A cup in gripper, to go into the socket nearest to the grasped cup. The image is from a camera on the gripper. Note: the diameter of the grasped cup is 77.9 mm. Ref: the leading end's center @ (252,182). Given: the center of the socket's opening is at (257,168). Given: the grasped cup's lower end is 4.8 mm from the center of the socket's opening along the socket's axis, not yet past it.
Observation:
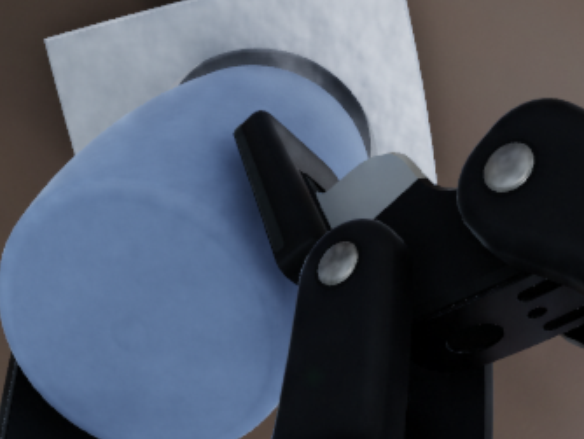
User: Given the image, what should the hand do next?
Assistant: Swing the cup's rear end 6° right and 2° to the far side, pivoting on its leading end. Shift the cup 4 mm to the near side. Then slide it straight in.
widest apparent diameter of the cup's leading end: 230 px
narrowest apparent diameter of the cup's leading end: 220 px
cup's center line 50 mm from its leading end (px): (214,231)
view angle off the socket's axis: 18°
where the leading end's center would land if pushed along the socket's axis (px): (254,178)
